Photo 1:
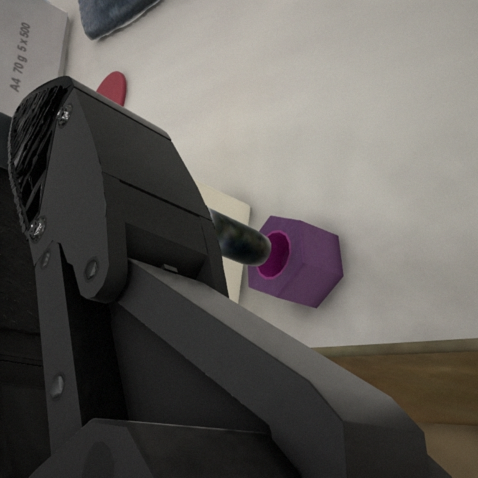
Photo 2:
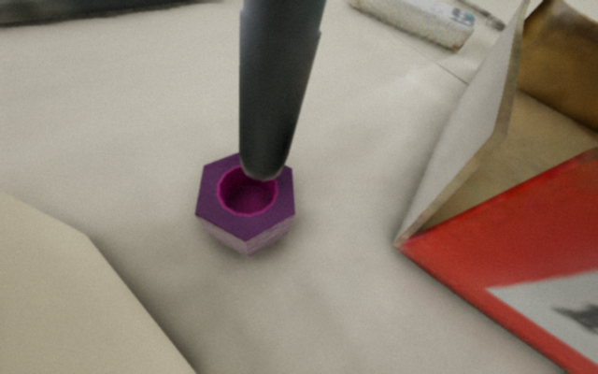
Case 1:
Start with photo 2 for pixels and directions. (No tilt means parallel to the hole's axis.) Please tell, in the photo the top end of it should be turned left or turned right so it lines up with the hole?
left
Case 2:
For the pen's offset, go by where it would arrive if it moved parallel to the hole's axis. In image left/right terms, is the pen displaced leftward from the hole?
No
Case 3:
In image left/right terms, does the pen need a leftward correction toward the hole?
Yes
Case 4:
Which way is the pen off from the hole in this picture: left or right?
right
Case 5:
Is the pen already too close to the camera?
No
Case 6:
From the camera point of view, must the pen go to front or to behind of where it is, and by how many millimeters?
To front, 1.8 mm
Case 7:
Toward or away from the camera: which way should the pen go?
Toward the camera
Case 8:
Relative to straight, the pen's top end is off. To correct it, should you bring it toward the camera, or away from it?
toward
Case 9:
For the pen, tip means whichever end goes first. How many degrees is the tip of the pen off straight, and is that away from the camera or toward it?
6°, toward the camera
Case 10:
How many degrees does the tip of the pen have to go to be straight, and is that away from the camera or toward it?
6°, away from the camera
